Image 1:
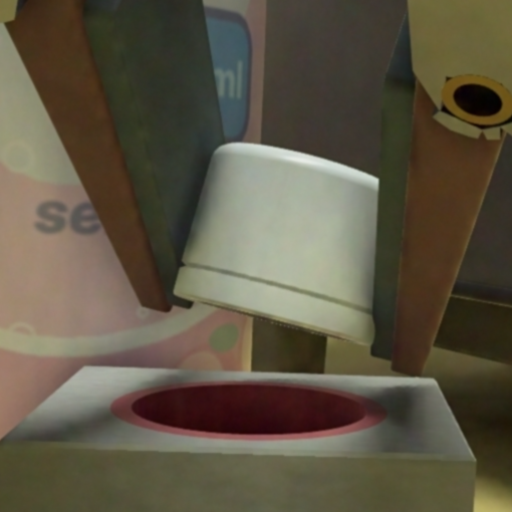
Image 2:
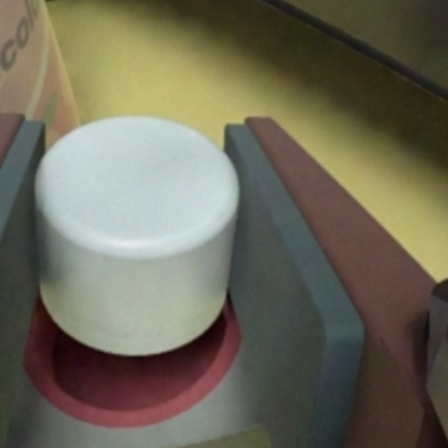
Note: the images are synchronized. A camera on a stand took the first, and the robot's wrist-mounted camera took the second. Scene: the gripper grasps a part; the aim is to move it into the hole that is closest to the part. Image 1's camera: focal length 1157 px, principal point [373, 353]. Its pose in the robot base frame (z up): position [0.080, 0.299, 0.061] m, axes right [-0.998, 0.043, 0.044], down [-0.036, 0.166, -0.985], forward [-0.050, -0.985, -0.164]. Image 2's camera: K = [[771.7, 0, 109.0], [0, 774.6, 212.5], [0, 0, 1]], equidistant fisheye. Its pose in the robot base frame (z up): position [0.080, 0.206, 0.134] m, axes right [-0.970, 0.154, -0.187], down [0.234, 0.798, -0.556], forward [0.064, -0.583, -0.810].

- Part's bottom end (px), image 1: [273, 320]
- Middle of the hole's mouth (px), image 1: [250, 407]
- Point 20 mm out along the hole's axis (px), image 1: [254, 254]
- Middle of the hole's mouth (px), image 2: [128, 317]
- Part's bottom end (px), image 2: [133, 279]
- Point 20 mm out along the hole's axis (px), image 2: [103, 250]
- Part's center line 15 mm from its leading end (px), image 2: [136, 202]
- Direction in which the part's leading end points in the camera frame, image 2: [0.00, 0.72, 0.70]
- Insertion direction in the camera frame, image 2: [0.19, 0.56, 0.81]
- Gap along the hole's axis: 11.6 mm
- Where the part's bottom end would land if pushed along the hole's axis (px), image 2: [145, 316]
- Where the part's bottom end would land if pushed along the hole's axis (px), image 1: [270, 408]
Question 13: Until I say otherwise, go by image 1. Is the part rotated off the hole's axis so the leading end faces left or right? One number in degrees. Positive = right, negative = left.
-13
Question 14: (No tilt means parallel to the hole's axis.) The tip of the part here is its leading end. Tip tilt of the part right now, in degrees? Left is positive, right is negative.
+13°
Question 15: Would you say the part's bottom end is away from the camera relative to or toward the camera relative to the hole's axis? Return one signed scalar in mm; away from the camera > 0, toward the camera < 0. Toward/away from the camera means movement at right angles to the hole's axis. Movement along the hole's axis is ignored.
-0.6
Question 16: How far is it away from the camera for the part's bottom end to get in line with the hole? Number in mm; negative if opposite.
0.6
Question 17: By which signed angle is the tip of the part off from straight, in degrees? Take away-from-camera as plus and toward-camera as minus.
-9°
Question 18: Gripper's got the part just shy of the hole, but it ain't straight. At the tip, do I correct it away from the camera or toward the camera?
Away
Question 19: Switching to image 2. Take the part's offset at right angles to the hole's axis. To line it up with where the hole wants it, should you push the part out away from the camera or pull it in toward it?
Push out
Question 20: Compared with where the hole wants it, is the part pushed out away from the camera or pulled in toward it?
Pulled in
